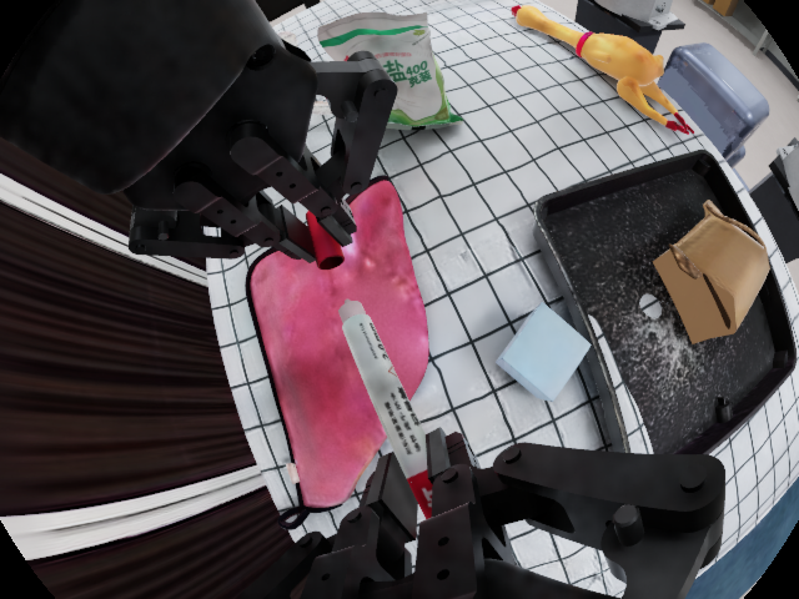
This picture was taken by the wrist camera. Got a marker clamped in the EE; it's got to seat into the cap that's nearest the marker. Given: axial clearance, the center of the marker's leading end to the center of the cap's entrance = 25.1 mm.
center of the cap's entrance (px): (331, 263)
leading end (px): (346, 299)
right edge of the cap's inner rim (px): (343, 259)
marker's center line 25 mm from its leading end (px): (362, 338)
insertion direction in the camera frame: [-0.35, -0.90, 0.28]
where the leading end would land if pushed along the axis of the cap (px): (333, 259)
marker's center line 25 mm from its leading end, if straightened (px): (361, 344)
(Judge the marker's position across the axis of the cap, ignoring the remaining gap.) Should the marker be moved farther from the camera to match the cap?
Yes
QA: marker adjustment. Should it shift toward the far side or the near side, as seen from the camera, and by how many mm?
Far side, 3.9 mm
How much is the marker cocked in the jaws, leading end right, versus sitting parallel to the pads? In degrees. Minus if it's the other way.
1
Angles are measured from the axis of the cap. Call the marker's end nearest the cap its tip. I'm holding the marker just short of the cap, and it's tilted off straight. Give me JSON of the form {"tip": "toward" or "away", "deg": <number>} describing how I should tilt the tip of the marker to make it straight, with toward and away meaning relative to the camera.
{"tip": "toward", "deg": 17}
